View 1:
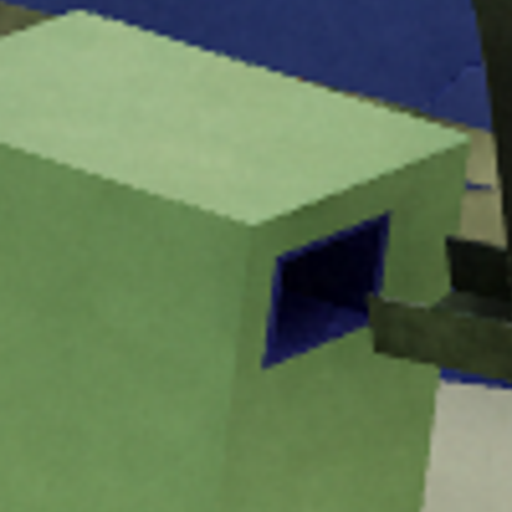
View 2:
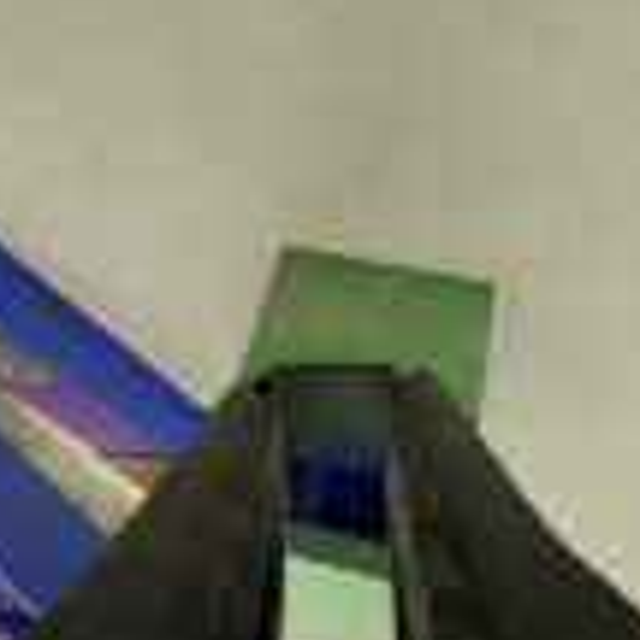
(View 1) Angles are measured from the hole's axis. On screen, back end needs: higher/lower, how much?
Lower, 6°
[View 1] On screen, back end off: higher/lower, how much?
Higher, 6°
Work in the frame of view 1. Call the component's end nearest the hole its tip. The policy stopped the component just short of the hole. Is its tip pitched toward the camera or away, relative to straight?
Its tip is pitched away from the camera.
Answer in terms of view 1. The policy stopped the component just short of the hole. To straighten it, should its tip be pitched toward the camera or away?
Its tip should be pitched toward the camera.
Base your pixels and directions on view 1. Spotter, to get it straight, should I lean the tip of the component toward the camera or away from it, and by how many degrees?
Toward the camera, 6°
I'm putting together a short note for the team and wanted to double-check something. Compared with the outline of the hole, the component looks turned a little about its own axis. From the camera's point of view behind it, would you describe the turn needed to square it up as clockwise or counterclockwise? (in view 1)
Clockwise
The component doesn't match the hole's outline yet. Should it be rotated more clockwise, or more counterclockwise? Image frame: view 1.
It should be rotated more clockwise.
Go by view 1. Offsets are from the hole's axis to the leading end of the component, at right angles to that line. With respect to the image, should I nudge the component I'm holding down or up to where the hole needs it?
down
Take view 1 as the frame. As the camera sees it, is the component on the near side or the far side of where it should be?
the far side
